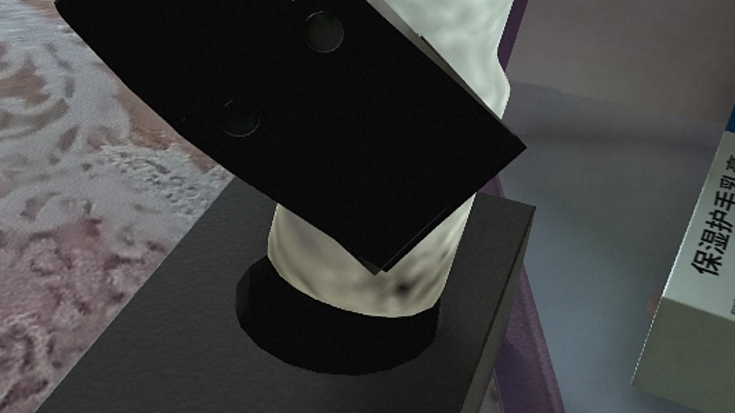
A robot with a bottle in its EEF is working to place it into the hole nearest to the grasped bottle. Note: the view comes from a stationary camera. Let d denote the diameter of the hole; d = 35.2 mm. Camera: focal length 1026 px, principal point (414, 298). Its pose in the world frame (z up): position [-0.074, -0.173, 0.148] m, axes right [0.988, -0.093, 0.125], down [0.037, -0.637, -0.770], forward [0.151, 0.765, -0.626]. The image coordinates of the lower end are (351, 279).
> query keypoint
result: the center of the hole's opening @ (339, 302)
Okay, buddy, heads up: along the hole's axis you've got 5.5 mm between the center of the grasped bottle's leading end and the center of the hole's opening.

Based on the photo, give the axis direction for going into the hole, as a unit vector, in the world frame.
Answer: [0.00, 0.00, -1.00]
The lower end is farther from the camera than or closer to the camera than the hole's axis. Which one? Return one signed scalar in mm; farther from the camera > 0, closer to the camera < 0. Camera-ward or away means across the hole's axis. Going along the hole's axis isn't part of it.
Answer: -0.5
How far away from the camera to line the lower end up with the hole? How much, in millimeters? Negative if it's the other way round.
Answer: 0.5
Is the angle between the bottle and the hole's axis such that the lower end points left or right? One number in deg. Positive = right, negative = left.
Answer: -10
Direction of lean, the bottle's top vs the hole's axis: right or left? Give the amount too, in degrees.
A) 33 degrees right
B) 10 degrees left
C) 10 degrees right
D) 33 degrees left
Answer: C
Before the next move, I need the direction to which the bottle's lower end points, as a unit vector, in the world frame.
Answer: [-0.20, -0.24, -0.95]
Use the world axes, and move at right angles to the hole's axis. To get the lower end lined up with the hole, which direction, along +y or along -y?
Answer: +y
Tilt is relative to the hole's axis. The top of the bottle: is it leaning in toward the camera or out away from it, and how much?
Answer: Out away from the camera, 16 degrees
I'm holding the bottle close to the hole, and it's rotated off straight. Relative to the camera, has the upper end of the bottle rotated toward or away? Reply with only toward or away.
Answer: away
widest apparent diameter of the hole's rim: 209 px
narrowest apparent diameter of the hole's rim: 132 px
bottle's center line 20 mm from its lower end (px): (385, 168)
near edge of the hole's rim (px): (331, 374)
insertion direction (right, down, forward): [-0.12, 0.77, 0.63]
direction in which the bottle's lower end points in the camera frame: [-0.29, 0.88, 0.38]
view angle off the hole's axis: 50 degrees
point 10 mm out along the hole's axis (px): (344, 255)
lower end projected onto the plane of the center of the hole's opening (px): (348, 305)
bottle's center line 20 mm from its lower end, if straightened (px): (362, 178)
